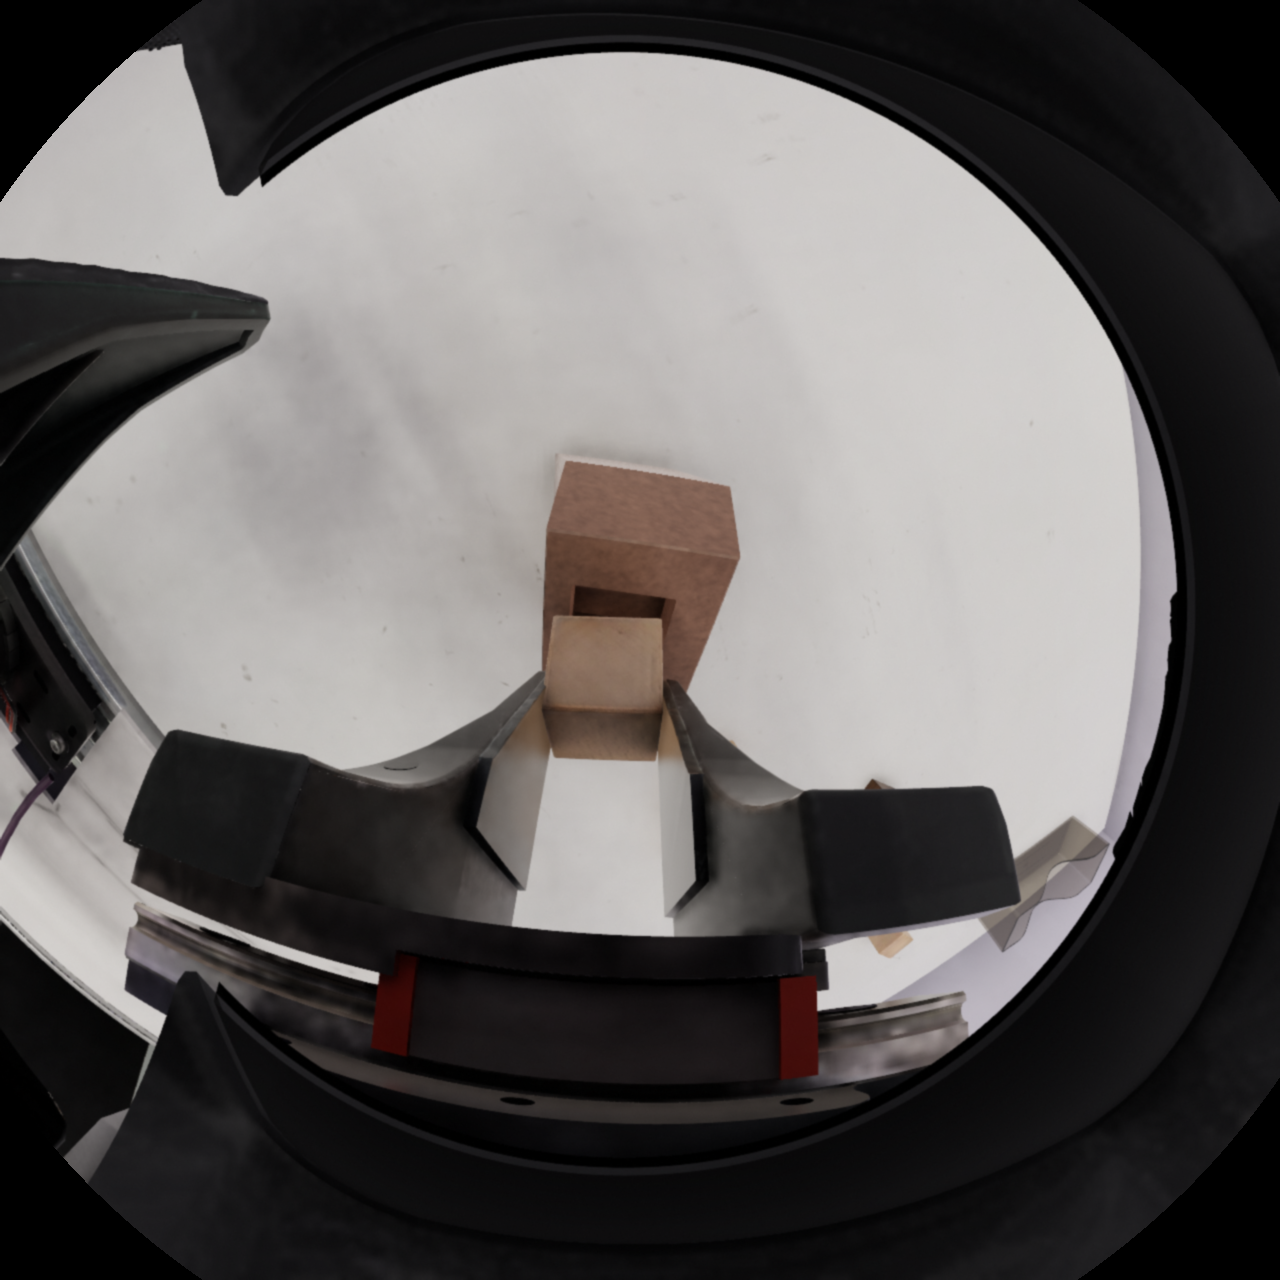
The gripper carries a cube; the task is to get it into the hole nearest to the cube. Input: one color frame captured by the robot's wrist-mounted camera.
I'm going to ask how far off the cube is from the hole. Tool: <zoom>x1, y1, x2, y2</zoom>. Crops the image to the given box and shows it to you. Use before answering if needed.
<zoom>510, 540, 840, 870</zoom>
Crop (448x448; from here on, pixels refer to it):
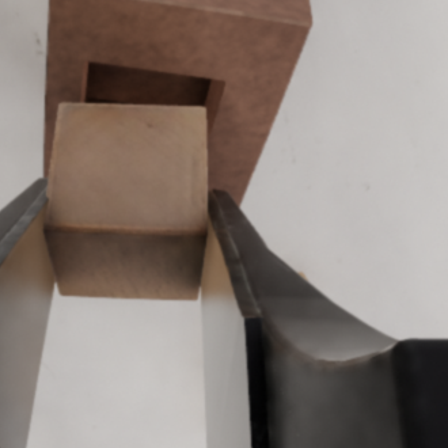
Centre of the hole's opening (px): x=146, y=117
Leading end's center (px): x=133, y=145
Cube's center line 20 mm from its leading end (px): x=128, y=224
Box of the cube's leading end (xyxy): [58, 100, 206, 184]
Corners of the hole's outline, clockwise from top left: x=84, y=61, x=226, y=81, x=200, y=165, x=76, y=149
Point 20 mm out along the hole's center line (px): x=140, y=185
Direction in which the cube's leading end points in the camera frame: [0.02, -0.80, 0.60]
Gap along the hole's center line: 13 mm
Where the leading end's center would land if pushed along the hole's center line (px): x=138, y=101
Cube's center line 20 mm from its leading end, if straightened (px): x=125, y=221
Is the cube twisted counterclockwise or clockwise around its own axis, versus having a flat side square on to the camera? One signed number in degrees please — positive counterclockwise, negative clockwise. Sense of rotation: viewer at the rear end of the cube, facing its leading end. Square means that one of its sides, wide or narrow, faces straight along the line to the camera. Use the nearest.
3
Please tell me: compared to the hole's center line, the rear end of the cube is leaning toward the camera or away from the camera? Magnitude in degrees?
3° away
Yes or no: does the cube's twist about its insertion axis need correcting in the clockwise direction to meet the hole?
Yes
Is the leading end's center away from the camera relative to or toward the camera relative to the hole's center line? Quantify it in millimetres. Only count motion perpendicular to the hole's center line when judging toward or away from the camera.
5 mm toward
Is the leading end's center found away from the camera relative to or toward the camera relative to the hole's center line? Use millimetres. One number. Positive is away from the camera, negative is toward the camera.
-5
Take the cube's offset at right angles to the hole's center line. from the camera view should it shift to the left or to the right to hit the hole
to the right
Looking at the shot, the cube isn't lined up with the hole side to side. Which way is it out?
Left
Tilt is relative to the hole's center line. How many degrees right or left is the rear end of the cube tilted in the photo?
2° right.
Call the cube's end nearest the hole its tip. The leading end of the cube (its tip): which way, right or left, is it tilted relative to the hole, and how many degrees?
Left, 2°
